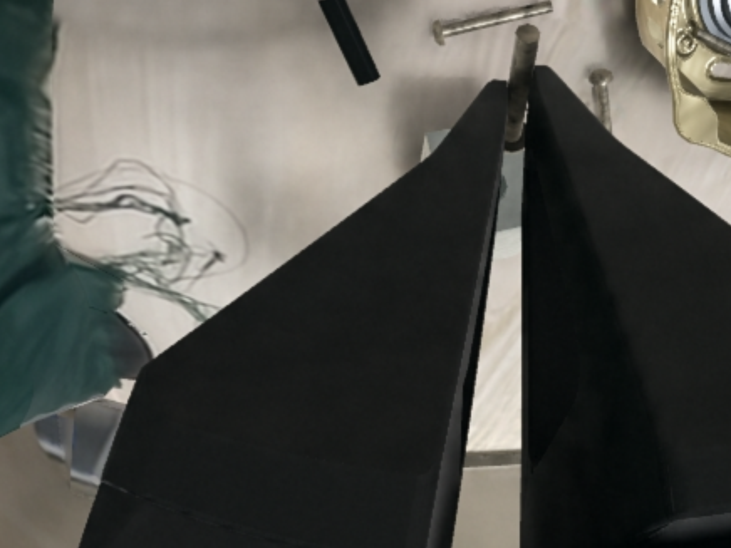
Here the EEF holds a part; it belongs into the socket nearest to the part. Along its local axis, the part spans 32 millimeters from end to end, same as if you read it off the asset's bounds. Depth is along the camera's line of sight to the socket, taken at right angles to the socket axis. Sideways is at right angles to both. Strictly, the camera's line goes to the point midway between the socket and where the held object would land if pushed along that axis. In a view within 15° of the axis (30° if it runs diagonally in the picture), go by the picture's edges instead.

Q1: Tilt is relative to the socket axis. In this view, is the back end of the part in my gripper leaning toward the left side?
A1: Yes

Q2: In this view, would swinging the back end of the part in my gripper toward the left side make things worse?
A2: Yes

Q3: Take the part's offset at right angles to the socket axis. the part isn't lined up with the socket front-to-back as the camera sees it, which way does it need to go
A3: back, away from the camera
